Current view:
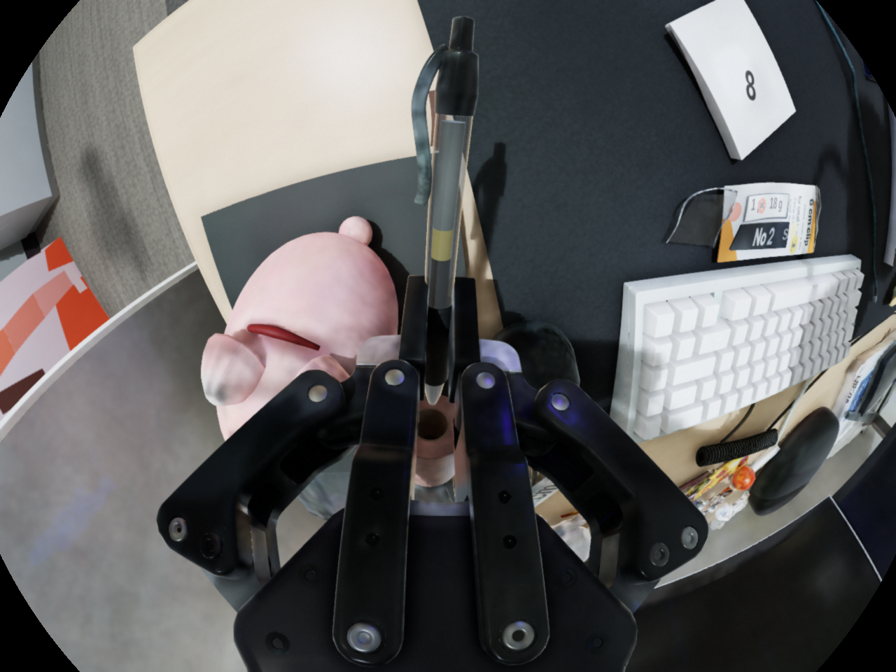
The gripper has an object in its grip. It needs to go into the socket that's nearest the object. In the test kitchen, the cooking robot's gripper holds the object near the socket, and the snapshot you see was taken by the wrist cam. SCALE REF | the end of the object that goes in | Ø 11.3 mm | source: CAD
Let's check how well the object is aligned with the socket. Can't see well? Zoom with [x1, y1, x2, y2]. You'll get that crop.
[380, 330, 530, 480]
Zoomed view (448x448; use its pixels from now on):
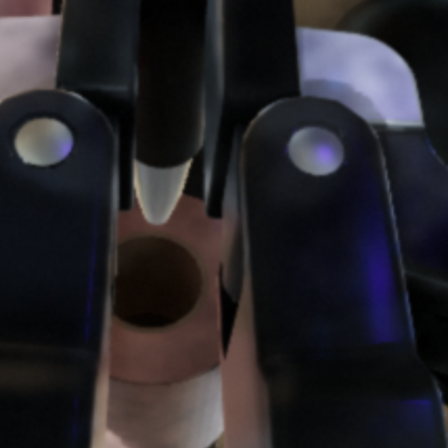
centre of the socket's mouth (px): [149, 280]
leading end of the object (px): [156, 215]
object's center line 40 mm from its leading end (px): [171, 15]
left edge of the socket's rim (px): [97, 278]
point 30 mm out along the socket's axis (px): [153, 171]
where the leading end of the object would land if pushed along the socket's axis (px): [156, 225]

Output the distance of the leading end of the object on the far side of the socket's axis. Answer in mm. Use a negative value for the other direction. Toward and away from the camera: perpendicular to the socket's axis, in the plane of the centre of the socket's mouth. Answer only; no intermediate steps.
9.6

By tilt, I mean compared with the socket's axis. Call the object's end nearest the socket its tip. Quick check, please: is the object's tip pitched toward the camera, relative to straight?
Yes

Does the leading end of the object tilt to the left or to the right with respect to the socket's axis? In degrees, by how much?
left, 1°
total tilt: 7°
